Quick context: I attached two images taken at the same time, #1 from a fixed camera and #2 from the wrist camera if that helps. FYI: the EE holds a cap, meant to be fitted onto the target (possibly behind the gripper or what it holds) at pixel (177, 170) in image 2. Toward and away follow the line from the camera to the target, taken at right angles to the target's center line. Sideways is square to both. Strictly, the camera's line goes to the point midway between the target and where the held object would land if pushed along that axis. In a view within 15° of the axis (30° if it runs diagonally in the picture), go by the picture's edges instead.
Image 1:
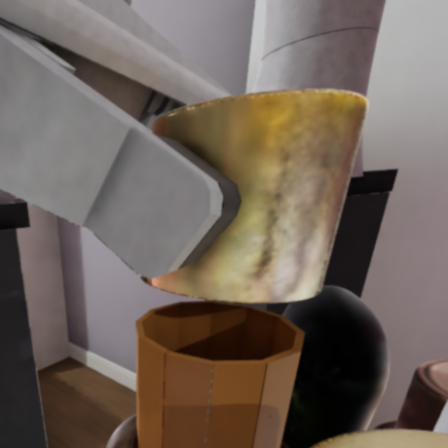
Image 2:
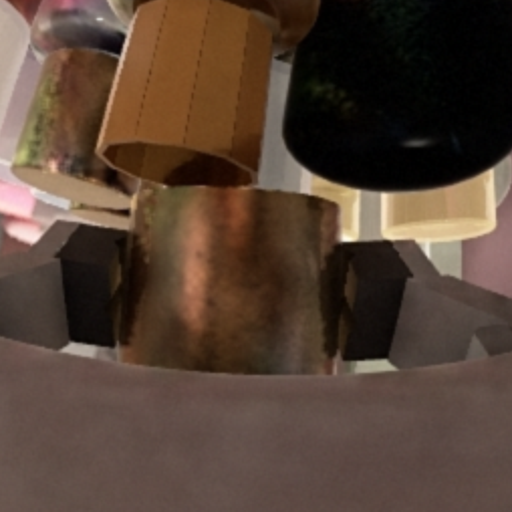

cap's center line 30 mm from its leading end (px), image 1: (243, 141)
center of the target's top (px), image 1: (213, 325)
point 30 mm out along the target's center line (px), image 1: (227, 178)
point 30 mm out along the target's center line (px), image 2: (154, 315)
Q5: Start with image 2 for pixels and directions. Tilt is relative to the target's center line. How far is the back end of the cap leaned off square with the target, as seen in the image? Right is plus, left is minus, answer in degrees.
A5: 3°
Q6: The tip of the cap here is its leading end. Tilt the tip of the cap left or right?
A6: Right
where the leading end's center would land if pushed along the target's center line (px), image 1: (219, 305)
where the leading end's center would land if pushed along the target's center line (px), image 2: (241, 174)
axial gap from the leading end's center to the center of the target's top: 0.69 cm
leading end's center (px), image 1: (222, 279)
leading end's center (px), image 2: (237, 208)
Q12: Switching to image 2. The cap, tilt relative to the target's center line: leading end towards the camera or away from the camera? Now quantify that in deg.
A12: towards, 2°
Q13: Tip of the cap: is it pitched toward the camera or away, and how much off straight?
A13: Toward, 2°
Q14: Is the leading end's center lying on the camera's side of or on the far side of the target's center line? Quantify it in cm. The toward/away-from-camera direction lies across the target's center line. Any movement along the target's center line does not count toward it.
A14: camera's side, 0.42 cm
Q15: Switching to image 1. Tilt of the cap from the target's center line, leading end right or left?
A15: left
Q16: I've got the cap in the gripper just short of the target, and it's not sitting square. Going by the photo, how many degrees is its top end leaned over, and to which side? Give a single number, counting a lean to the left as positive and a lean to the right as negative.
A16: -3°
